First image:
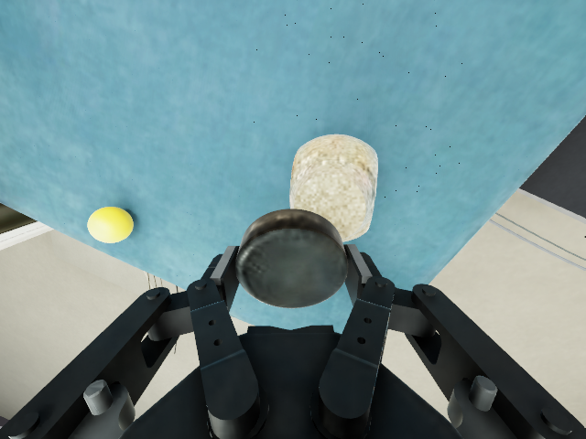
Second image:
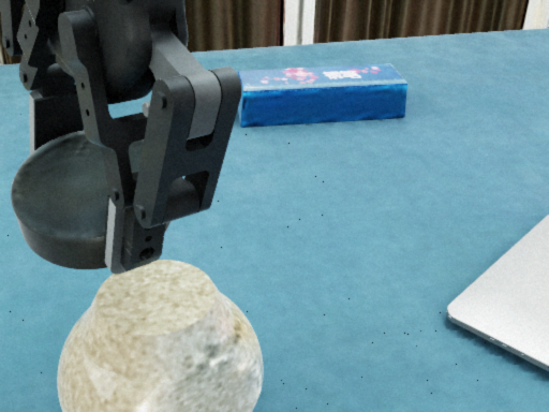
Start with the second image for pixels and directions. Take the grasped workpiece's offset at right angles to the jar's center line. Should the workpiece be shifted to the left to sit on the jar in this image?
No
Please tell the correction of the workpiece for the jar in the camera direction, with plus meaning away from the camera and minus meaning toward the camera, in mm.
-12.1 mm
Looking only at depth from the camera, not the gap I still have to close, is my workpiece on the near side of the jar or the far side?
It's on the far side.
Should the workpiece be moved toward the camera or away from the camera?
toward the camera
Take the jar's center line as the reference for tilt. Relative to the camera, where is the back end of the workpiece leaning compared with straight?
Toward the camera
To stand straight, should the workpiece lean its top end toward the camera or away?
away
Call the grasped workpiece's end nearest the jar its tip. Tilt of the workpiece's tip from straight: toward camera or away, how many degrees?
Away, 15°
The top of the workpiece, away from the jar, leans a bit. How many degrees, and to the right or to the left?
3° to the left
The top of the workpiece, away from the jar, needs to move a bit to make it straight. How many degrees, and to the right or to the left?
3° to the right
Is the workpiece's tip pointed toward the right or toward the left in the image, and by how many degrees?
Toward the right, 3°
